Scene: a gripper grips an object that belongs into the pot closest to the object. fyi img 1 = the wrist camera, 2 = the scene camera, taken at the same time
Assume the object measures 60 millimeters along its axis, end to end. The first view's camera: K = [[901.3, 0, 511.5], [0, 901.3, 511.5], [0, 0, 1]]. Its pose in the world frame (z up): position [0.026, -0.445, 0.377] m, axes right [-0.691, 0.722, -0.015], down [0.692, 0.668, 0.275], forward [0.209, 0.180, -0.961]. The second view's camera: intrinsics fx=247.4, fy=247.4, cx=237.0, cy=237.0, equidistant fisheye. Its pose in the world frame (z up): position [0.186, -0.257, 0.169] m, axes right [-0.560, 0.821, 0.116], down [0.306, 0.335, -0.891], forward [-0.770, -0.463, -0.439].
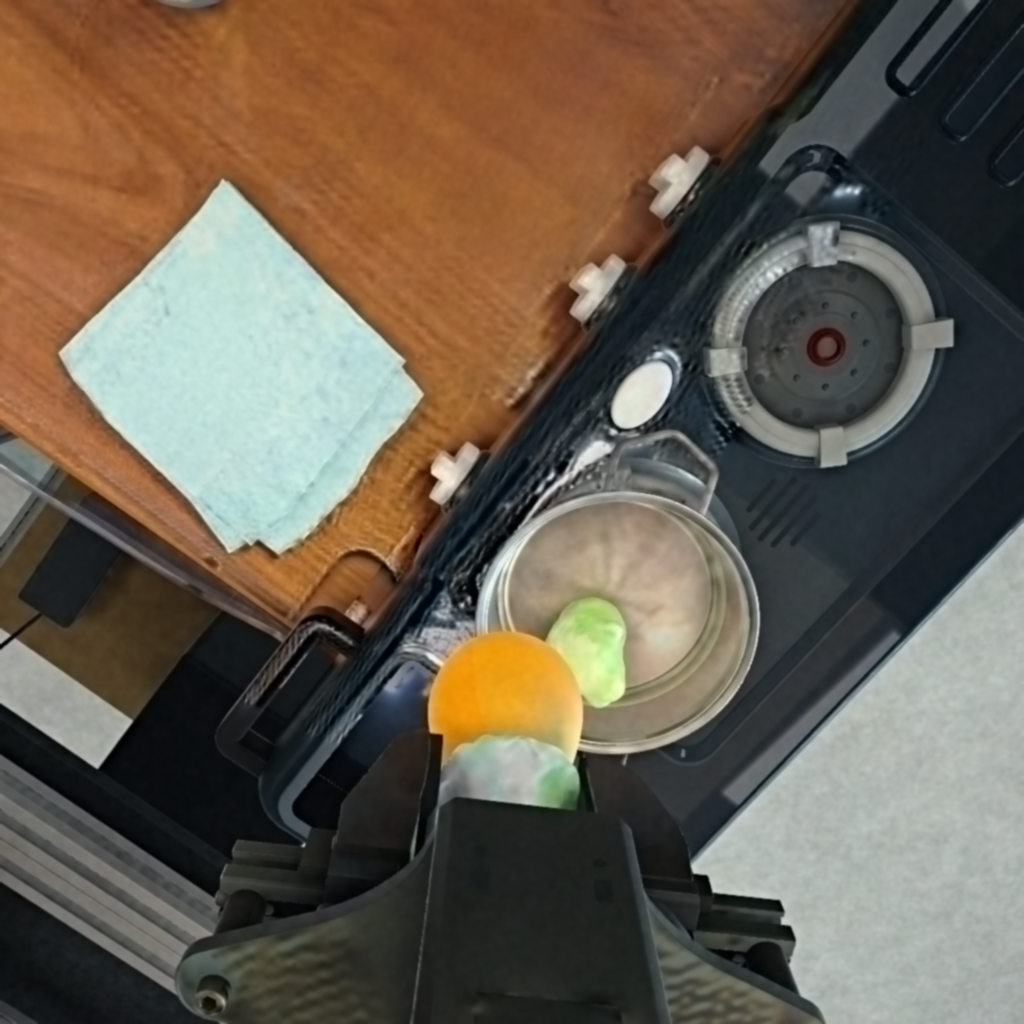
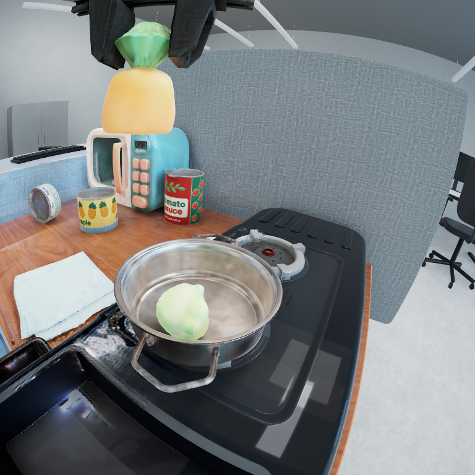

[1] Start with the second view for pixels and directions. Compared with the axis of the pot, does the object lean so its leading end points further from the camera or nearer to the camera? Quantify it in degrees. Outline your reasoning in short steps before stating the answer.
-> Leading end at (137, 131)
50 mm back along its center line: (147, 41)
If it were straight, that would be at (145, 42)
The difference has a component of 0.4 px nearer to the camera
At about 0.56 px/mm, that's 0.4 / 0.56 = 0.7 mm
Its rear end leans asin(0.7 / 50) = 1° that way, so its leading end points further from the camera
Answer: Further, 1 deg

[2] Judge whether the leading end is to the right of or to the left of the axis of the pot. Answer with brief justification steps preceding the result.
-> Leading end at (137, 131), pot at (199, 277)
Gap along the axis ≈ 79.4 mm
Pushed straight in, it lands at (140, 261)
Its miss has a component of 58.1 px to the left
Scale that way ≈ 1.62 px/mm
Offset = 58.1 / 1.62 = 35.9 mm
Answer: Left

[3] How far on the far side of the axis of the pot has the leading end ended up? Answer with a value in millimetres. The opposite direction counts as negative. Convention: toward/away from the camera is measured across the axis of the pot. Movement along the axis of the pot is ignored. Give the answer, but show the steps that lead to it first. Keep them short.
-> The second view: leading end at (137, 131), pot at (199, 277)
The first view: leading end at (505, 693), pot at (617, 628)
Let g be the gap along the axis, d the offset away from the second view's camera, and s the offset to the right in the second view
s ≈ -36.0 mm
In the second view it looks 72.1 mm out along the axis: 0.81 g + 0.58 d + 0.09 s = 72.1
In the first view it looks 9.9 mm out along the axis: 0.41 g - 0.9 d + 0.14 s = 9.9
Solving: g = 79.1 mm, d = 19.4 mm
Answer: 19.4

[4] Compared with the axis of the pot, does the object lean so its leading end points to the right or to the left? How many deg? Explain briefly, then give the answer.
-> Leading end at (137, 131)
50 mm back along its center line: (147, 41)
If it were straight, that would be at (145, 42)
The difference has a component of 1.8 px to the right
At about 1.9 px/mm, that's 1.8 / 1.9 = 0.9 mm
Its rear end leans asin(0.9 / 50) = 1° that way, so its leading end points to the left
Answer: Left, 1 deg
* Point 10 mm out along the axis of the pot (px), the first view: (620, 640)
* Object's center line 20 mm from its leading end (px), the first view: (505, 733)
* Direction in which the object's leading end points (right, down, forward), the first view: [-0.01, -0.29, 0.96]
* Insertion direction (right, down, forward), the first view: [0.01, -0.27, 0.96]
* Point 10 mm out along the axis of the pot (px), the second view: (199, 263)
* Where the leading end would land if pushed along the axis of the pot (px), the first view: (510, 586)

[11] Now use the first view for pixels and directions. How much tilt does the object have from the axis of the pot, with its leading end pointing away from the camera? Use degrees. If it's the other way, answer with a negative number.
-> -1

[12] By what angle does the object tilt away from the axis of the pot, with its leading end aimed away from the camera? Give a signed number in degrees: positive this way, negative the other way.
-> -1

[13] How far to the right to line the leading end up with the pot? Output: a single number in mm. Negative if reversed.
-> 35.5
